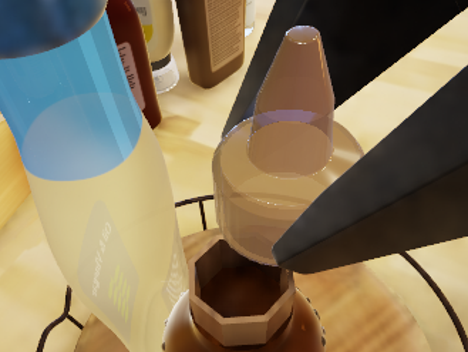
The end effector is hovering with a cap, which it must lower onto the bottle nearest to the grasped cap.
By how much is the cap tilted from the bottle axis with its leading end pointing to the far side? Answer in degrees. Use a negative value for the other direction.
0

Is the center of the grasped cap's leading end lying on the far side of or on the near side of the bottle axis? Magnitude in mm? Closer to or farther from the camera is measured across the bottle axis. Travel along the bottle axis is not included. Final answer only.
15.0 mm to the far side

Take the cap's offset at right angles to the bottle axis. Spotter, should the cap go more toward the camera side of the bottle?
Yes

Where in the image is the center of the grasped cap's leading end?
(281, 212)

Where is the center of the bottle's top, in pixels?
(240, 275)

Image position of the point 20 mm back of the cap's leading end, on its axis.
(289, 141)

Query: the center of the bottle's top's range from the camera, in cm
8.4 cm

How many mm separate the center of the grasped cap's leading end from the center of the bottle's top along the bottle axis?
3.9 mm

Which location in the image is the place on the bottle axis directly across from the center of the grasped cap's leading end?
(239, 265)

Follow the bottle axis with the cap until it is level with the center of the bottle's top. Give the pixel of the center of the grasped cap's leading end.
(280, 223)
